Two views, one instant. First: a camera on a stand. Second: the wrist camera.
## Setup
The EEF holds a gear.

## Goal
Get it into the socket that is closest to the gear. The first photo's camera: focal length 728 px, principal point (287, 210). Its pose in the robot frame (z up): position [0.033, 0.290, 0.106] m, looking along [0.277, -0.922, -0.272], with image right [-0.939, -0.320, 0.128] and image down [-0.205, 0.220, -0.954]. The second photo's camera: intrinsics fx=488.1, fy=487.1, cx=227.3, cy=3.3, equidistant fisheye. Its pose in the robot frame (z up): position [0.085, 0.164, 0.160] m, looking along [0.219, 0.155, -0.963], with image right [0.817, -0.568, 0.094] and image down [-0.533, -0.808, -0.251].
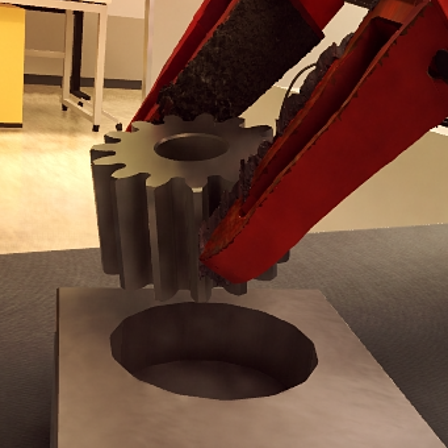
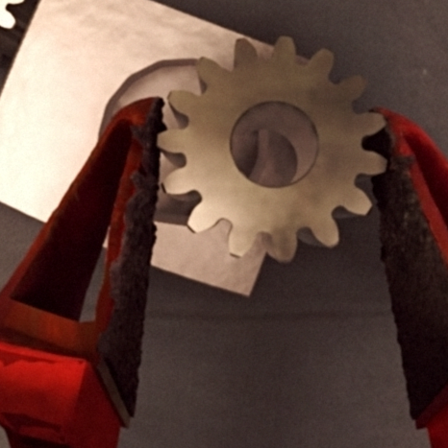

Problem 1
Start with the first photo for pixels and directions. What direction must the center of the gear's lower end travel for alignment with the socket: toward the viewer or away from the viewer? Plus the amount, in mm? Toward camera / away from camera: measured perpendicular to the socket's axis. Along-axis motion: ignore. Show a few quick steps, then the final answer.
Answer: Leading end at (196, 251), socket at (215, 344)
Gap along the axis ≈ 13.8 mm
Pushed straight in, it lands at (191, 307)
Its miss has a component of 34.6 px away from the viewer
Scale that way ≈ 1.98 px/mm
Offset = 34.6 / 1.98 = 17.5 mm
Answer: toward, 17.5 mm
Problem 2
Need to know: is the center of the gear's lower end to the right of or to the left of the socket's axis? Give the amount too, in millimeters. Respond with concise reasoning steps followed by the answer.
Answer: Leading end at (196, 251), socket at (215, 344)
Gap along the axis ≈ 13.8 mm
Pushed straight in, it lands at (191, 307)
Its miss has a component of 28.2 px to the left
Scale that way ≈ 4.56 px/mm
Offset = 28.2 / 4.56 = 6.2 mm
Answer: left, 6.2 mm
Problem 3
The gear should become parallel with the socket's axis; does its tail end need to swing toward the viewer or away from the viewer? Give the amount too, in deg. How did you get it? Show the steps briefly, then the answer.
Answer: If it were straight, the gear would be seen about 70° from end-on
It's seen about 60° from end-on
Its tail end leans 70 - 60 = 10° toward the viewer, so its leading end points away from the viewer
Answer: away, 10°
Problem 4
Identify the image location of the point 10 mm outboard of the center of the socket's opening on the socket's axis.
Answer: (220, 300)
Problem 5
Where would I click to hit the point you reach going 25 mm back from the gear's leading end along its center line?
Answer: (192, 148)
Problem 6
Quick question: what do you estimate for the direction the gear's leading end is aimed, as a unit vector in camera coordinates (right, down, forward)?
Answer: [-0.02, 0.89, 0.45]
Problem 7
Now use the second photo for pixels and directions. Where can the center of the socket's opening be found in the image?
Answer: (183, 142)
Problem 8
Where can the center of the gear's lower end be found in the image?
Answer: (263, 162)
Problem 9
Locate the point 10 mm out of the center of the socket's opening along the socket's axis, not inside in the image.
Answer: (183, 143)
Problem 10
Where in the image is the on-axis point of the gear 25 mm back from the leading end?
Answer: (274, 144)
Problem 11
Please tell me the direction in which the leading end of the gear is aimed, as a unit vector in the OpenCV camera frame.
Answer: [-0.01, 0.44, 0.90]
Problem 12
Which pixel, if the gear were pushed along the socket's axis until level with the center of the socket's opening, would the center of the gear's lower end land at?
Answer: (254, 158)
